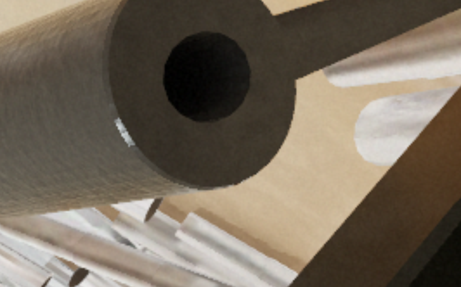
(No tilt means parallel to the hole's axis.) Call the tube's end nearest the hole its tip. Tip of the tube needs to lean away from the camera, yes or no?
No
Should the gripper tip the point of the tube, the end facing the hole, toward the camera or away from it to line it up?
Toward the camera
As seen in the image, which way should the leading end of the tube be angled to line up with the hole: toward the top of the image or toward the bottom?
bottom
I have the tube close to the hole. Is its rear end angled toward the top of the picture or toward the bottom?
Bottom
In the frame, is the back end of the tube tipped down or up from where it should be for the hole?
down
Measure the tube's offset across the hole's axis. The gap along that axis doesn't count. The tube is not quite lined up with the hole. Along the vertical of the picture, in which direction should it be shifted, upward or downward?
Upward
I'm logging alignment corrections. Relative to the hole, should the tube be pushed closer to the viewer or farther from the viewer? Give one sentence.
It should be pushed closer to the viewer.
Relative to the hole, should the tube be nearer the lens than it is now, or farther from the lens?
Nearer
